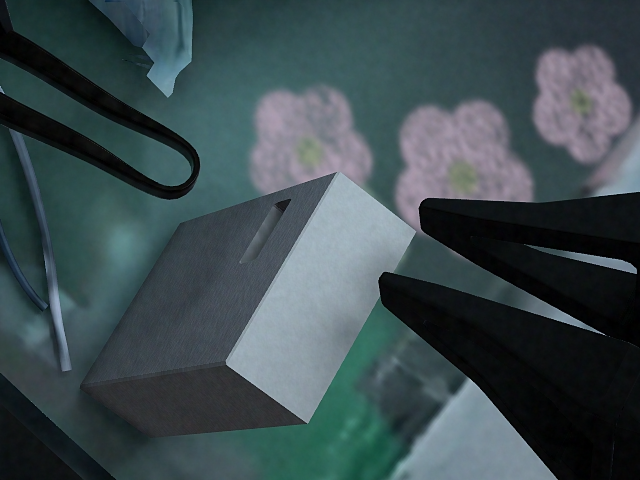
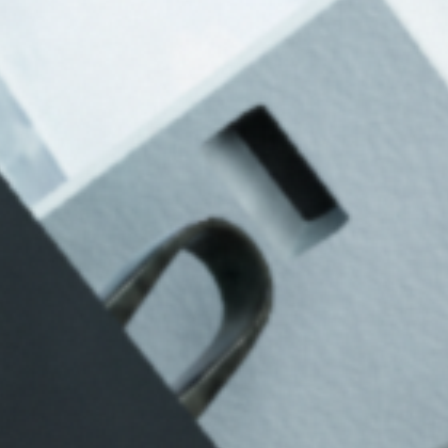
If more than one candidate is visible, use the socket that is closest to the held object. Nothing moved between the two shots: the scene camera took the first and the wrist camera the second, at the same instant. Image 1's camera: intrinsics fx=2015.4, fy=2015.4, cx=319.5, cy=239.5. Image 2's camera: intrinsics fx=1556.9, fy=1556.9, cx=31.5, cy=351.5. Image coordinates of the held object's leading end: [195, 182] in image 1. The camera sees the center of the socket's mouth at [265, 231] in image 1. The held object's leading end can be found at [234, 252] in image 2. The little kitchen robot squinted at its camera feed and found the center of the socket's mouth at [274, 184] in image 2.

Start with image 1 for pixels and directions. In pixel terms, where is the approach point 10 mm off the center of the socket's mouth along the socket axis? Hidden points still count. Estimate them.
[237, 210]
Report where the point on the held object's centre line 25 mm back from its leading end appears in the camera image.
[115, 138]
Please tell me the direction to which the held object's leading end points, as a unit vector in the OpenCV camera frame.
[0.88, 0.48, 0.01]
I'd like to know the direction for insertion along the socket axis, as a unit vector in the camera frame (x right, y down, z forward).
[0.76, 0.58, 0.31]
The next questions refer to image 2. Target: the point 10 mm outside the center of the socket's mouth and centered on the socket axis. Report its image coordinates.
[258, 208]
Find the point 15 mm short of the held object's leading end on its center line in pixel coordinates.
[178, 318]
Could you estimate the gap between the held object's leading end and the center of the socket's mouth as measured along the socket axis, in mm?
24
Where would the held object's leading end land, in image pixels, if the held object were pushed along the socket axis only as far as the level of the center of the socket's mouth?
[275, 189]
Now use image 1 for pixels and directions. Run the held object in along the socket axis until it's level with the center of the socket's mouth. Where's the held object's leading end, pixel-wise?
[263, 233]
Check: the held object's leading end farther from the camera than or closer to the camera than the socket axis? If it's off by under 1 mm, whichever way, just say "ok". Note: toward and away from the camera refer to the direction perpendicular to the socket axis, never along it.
ok
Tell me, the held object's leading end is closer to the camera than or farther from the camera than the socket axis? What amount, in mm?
0 mm
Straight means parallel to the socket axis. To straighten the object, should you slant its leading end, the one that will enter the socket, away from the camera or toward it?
away
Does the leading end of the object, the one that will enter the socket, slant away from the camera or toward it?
toward
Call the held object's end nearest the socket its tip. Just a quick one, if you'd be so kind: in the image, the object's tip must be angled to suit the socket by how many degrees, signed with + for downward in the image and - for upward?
+8°
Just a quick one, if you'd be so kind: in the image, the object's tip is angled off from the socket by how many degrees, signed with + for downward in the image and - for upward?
-8°
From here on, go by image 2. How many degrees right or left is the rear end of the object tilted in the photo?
13° left.
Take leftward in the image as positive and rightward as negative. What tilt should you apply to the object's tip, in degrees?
13°
